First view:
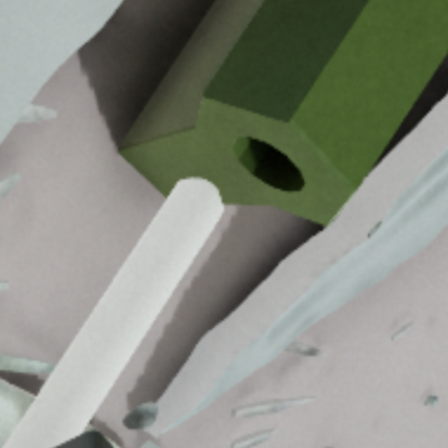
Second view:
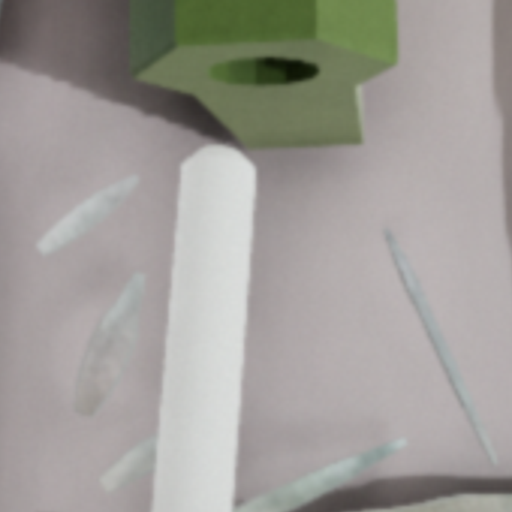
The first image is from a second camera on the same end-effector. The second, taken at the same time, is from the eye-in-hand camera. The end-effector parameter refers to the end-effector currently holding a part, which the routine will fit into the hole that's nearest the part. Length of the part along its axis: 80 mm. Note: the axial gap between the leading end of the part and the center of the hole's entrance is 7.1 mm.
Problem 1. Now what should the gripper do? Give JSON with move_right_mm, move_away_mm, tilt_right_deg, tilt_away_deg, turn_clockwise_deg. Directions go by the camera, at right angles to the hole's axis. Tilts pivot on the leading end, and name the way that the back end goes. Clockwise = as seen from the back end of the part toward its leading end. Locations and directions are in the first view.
{"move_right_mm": 4.9, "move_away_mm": 0.2, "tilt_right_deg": 0, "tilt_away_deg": 10, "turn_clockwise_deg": 0}
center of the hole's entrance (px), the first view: (268, 165)
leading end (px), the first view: (206, 189)
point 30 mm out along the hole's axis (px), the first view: (138, 361)
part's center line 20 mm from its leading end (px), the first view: (124, 315)
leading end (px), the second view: (220, 152)
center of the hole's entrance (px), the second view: (263, 71)
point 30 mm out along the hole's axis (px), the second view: (269, 395)
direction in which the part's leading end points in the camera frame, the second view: [0.08, -0.91, 0.40]
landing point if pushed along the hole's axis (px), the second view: (219, 79)
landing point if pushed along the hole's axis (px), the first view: (236, 142)
